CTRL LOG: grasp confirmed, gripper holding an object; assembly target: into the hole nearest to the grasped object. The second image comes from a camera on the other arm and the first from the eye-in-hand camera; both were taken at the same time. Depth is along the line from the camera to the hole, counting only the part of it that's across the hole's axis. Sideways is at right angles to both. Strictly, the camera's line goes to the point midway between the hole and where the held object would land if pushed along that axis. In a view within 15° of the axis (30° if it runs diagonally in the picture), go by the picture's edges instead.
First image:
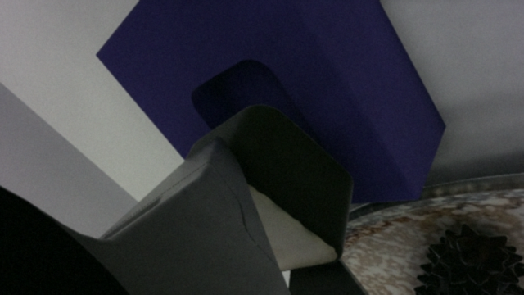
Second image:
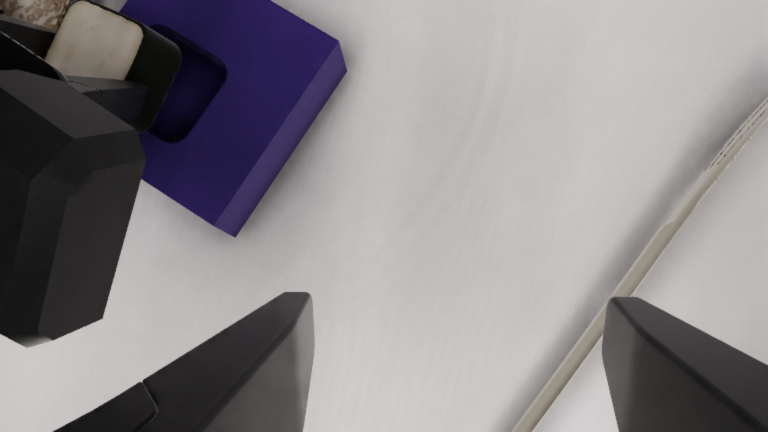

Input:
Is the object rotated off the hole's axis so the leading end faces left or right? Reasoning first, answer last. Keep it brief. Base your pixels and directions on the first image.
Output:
Leading end at [270, 165]
10 mm back along its center line: [261, 191]
If it were straight, that would be at [252, 187]
The difference has a component of 8.6 px right
At about 3.47 px/mm, that's 8.6 / 3.47 = 2.5 mm
Its back end leans asin(2.5 / 10) = 14° that way, so its leading end points left
Answer: left
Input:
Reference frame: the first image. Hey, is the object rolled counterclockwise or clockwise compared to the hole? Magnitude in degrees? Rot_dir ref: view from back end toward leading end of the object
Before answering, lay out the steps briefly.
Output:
Across its leading end, its midline runs from [219, 123] to [314, 201]
Matched to the hole, that would run from [223, 121] to [310, 202]
So it's rolled about 5° counterclockwise
Answer: counterclockwise, 5°
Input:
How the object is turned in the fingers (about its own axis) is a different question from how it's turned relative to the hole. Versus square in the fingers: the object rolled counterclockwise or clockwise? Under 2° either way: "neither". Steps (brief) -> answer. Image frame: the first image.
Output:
Across its leading end, its midline runs from [219, 123] to [314, 201]
Square in the fingers, that would run from [224, 120] to [309, 202]
So it's rolled about 6° counterclockwise
Answer: counterclockwise
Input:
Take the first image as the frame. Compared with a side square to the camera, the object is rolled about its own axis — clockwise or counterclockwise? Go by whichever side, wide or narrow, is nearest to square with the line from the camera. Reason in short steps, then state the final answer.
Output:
Across its leading end, its midline runs from [219, 123] to [314, 201]
Square to the camera, that would run from [207, 142] to [334, 187]
So it's rolled about 31° clockwise
Answer: clockwise
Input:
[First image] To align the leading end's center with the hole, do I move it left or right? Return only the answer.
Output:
left
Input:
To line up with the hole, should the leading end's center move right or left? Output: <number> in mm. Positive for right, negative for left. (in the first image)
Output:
-10.5
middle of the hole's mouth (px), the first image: [256, 129]
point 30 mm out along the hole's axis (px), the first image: [199, 194]
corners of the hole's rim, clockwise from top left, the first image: [183, 94], [258, 50], [340, 170], [254, 184]
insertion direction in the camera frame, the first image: [0.52, -0.62, 0.58]
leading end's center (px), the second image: [130, 77]
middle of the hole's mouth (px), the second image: [164, 82]
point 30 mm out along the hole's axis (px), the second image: [136, 54]
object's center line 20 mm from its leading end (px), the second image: [96, 60]
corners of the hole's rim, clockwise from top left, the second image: [152, 17], [234, 67], [177, 150], [94, 97]
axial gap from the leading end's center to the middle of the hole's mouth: 9.1 mm
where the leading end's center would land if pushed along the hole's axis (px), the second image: [139, 85]
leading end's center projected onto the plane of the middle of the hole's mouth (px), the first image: [284, 146]
